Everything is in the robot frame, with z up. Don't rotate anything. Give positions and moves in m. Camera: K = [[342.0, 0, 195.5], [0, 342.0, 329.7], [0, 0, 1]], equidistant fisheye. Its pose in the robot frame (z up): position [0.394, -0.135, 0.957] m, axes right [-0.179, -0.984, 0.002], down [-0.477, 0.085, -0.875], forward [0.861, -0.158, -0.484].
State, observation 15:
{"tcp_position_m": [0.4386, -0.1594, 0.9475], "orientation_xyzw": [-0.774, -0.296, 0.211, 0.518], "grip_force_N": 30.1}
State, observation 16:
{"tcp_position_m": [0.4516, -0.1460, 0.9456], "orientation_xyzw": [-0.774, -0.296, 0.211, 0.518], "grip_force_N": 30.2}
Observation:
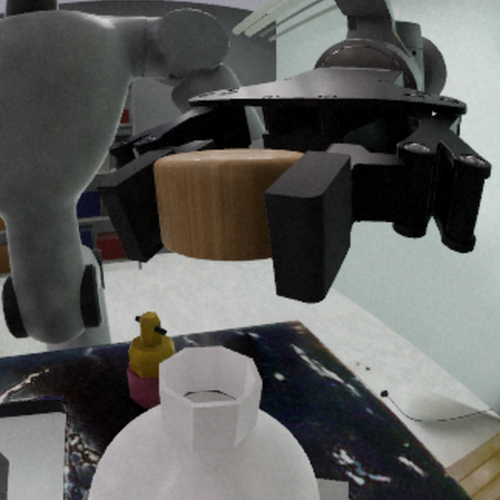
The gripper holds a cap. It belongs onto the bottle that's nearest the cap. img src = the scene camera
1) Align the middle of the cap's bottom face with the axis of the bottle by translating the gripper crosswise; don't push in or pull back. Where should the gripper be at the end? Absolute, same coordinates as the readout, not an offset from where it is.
[0.4476, -0.1402, 0.9456]

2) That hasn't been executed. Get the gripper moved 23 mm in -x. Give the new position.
[0.4286, -0.1460, 0.9456]

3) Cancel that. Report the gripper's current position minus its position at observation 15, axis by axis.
[0.0130, 0.0134, -0.0019]
